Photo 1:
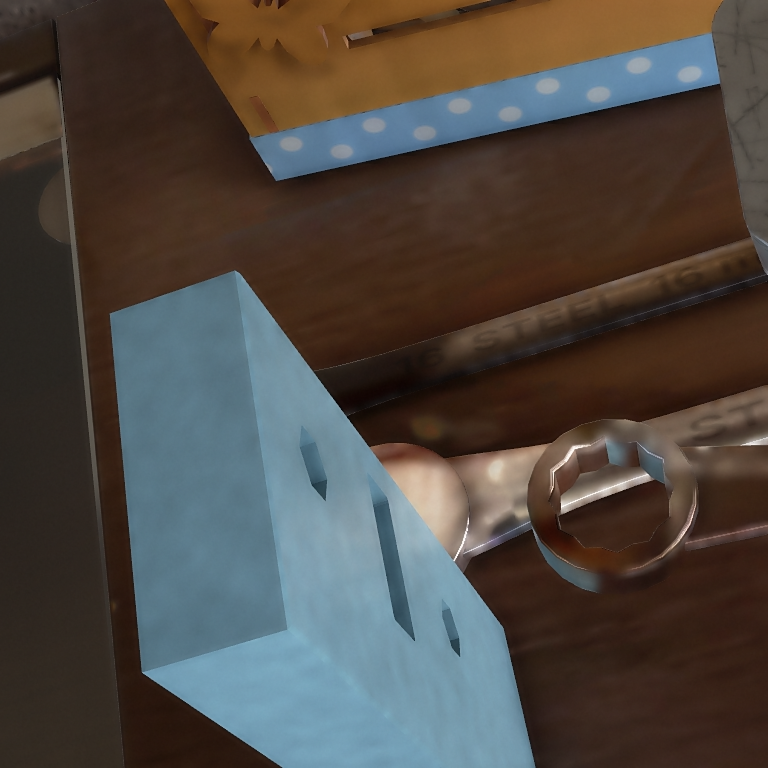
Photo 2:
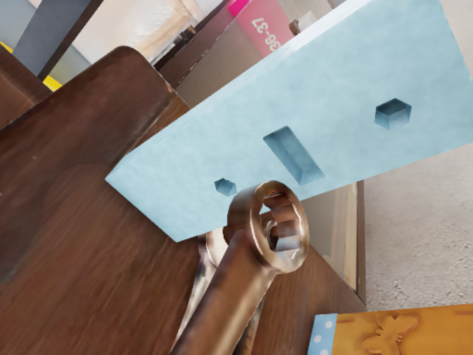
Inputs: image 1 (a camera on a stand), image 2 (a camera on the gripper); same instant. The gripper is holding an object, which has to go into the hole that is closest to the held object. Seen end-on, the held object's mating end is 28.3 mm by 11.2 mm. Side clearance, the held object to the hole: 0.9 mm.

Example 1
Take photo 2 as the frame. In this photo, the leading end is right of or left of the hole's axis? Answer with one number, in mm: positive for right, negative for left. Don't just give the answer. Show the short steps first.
Leading end at [285, 199], hole at [294, 157]
Gap along the axis ≈ 26.8 mm
Pushed straight in, it lands at [295, 154]
Its miss has a component of 0.9 px right
Scale that way ≈ 2.39 px/mm
Offset = 0.9 / 2.39 = 0.4 mm
So: 0.4
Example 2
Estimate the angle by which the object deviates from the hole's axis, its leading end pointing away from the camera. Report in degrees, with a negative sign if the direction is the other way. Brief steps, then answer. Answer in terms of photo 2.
If it were straight, the object would be seen about 46° from end-on
It's seen about 44° from end-on
Its tail end leans 46 - 44 = 2° closer to the camera, so its leading end points farther from the camera
So: 2
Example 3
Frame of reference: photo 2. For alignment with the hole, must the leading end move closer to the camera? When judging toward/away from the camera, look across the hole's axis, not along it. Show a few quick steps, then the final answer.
Photo 2: leading end at [285, 199], hole at [294, 157]
Photo 1: leading end at [529, 515], hole at [390, 555]
Let g be the gap along the axis, d the offset away from photo 2's camera, and s the offset to the right in photo 2
s ≈ 0.4 mm
In photo 2 it looks 15.4 mm out along the axis: 0.62 g + 0.78 d = 15.4
In photo 1 it looks 25.9 mm out along the axis: 0.98 g + 0.19 d - 0.07 s = 25.9
Solving: g = 26.8 mm, d = -1.5 mm
So: No
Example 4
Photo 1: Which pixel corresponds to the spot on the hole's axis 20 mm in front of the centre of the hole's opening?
[494, 524]
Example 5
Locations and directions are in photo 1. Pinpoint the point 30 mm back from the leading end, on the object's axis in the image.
[699, 496]
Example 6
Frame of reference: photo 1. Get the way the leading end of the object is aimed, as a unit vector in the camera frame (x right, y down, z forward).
[-0.98, 0.13, 0.17]
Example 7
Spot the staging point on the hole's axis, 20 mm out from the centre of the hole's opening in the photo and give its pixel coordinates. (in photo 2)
[286, 189]
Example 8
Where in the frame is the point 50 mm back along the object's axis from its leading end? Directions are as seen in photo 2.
[219, 320]
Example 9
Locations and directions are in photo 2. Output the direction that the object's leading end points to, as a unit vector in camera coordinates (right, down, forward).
[0.44, -0.57, 0.70]
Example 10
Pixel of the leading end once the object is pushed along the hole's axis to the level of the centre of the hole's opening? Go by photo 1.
[389, 557]
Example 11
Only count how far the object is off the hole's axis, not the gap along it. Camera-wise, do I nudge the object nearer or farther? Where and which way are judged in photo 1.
farther
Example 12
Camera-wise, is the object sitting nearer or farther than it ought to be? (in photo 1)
nearer
